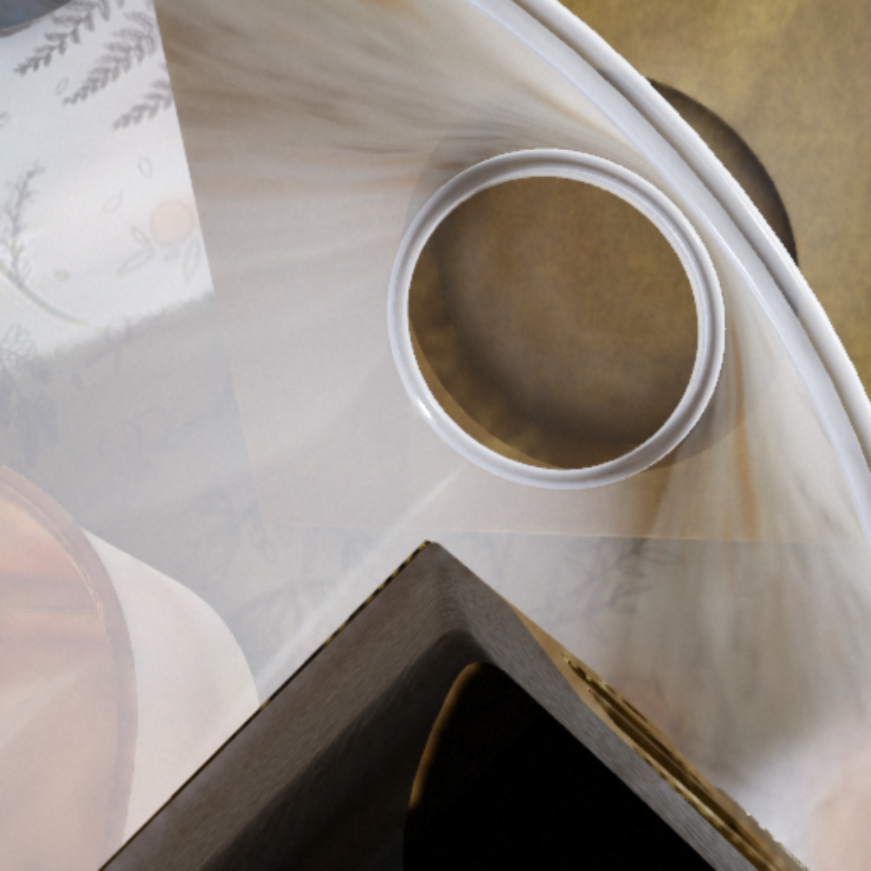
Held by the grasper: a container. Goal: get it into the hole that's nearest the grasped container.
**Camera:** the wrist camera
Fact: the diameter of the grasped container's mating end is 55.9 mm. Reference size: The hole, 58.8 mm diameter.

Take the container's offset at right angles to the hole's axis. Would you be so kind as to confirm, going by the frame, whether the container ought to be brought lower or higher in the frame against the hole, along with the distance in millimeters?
Higher, 5.4 mm
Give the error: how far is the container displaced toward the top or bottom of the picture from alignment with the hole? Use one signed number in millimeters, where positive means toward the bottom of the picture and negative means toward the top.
+5.4 mm
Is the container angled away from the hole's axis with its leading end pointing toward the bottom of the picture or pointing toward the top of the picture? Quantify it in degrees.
3° down
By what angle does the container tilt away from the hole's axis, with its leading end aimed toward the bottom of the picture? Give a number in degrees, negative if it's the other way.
3
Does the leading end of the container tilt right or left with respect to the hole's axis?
left
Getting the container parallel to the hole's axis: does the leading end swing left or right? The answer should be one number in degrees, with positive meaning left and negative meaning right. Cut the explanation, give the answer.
-3
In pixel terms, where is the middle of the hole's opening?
[591, 285]
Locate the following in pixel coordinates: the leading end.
[554, 325]
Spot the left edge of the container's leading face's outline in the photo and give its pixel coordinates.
[390, 318]
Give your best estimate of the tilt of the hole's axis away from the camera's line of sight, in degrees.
20
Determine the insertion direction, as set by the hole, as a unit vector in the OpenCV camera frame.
[0.21, -0.31, 0.93]
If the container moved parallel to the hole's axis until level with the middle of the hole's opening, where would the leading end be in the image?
[560, 319]
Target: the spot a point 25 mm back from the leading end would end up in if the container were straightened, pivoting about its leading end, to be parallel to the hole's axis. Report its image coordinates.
[491, 377]
